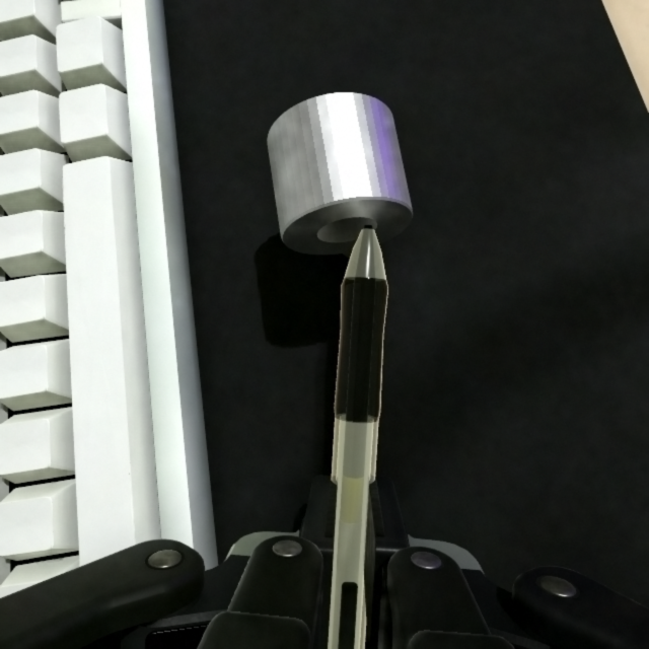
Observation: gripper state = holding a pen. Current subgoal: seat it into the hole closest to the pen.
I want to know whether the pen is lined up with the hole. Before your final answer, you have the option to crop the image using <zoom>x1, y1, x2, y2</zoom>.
<zoom>210, 120, 470, 380</zoom>
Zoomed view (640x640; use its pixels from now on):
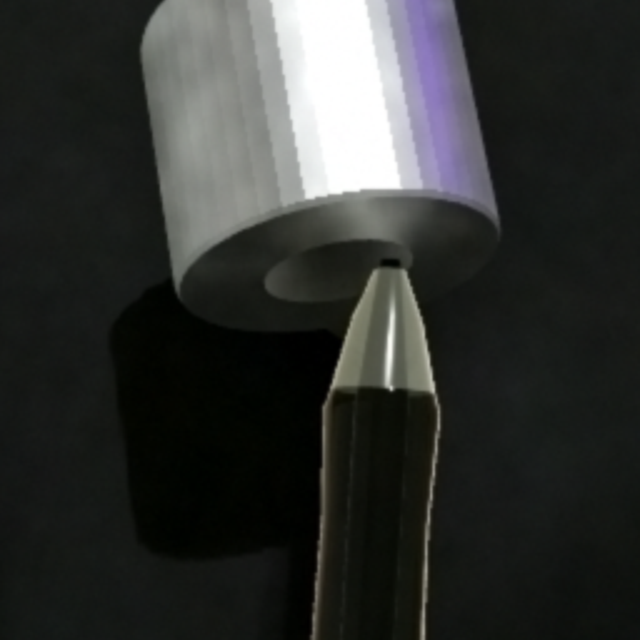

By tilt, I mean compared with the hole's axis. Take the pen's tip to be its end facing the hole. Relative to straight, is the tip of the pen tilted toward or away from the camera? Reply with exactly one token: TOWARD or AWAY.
TOWARD

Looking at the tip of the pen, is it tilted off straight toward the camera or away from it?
Toward

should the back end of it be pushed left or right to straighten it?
right

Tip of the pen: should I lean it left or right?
Left.

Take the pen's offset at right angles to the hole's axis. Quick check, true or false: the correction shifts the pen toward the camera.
False

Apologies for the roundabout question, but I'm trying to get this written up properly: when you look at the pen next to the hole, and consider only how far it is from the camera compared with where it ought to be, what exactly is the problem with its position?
It's too close to the camera
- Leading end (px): (390, 255)
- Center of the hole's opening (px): (338, 272)

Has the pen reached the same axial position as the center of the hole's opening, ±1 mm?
Yes
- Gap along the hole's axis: 0 mm
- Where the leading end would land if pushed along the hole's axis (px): (390, 253)
